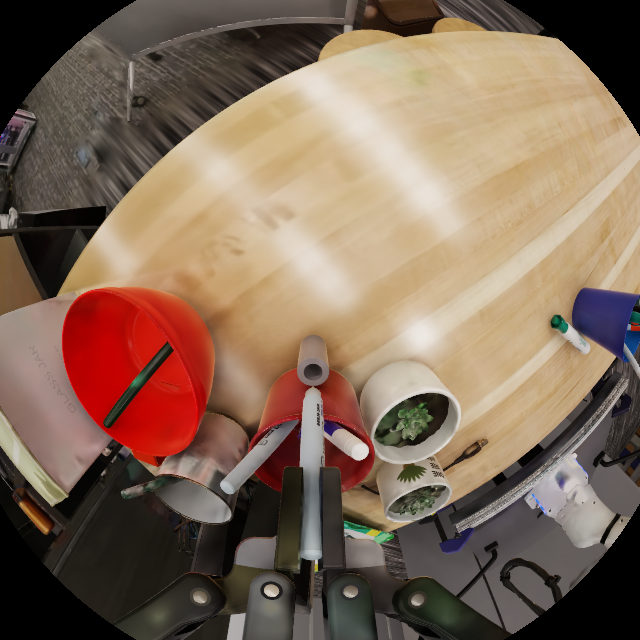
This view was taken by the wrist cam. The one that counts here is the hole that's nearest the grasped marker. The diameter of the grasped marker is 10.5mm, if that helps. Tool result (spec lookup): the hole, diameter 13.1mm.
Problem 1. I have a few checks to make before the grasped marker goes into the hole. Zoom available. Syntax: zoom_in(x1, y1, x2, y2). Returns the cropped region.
zoom_in(240, 340, 360, 460)
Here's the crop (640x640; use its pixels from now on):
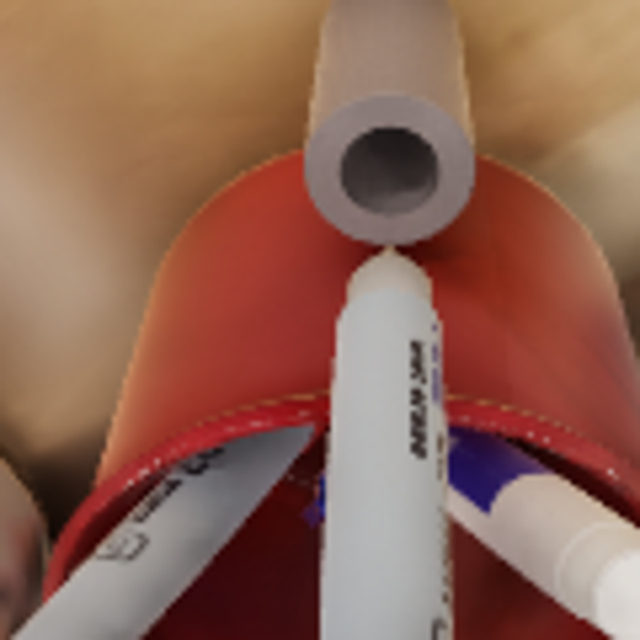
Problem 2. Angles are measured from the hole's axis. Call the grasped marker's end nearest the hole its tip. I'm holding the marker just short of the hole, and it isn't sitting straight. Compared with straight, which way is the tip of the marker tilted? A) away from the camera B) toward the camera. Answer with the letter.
B
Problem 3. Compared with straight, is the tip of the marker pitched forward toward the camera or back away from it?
The tip is pitched forward toward the camera.
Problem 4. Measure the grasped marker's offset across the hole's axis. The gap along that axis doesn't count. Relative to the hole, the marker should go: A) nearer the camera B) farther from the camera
B
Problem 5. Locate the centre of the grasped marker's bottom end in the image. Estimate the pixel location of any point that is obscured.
(390, 250)
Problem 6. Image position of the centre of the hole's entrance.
(389, 172)
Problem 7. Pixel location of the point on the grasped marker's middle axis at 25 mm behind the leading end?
(388, 392)
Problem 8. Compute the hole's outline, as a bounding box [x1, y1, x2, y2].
[339, 127, 440, 216]
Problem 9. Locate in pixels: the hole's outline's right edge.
(440, 172)
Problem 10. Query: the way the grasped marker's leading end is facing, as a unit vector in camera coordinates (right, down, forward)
[-0.02, -0.31, 0.95]
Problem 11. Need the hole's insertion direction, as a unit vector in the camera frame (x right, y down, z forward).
[-0.02, -0.27, 0.96]
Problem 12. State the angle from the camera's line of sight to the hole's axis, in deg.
27.6 degrees
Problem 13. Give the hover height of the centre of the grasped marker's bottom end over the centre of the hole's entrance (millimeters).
26.6 mm
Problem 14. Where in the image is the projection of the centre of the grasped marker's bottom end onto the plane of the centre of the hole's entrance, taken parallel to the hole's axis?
(390, 144)
